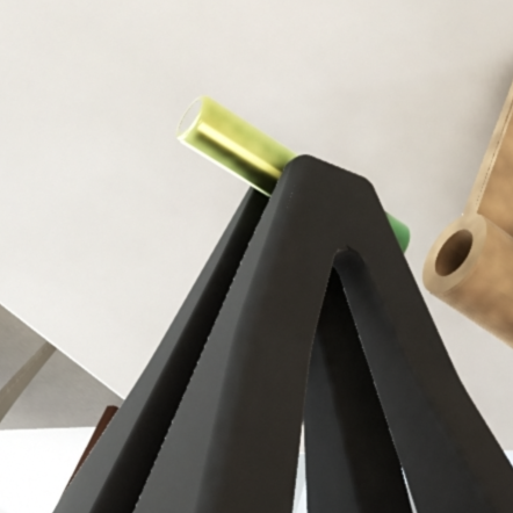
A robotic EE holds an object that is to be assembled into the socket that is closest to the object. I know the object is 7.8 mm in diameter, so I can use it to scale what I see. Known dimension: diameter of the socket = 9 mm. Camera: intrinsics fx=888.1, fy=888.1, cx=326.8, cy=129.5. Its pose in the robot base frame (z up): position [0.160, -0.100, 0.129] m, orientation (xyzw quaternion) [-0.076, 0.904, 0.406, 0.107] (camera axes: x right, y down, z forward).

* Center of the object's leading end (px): (398, 248)
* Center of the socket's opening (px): (453, 252)
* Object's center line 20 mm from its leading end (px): (304, 188)
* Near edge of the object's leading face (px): (409, 256)
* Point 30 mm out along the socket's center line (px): (313, 154)
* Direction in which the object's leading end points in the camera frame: [0.76, 0.51, 0.41]
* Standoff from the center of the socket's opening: 8.9 mm
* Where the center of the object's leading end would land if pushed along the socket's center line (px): (439, 275)
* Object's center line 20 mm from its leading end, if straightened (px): (302, 182)
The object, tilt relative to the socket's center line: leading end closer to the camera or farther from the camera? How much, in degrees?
5.9° farther
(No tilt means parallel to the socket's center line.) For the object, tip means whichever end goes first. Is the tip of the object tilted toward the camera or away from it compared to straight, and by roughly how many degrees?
Away from the camera, 5.9°
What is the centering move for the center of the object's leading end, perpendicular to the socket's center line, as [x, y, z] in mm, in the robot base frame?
[-1.5, -2.2, -3.7]
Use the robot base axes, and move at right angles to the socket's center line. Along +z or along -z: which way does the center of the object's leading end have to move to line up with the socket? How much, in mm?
3.7 mm -z
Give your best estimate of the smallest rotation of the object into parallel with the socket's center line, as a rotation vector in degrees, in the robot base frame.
[3, 4, 3]
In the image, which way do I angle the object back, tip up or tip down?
Tip down
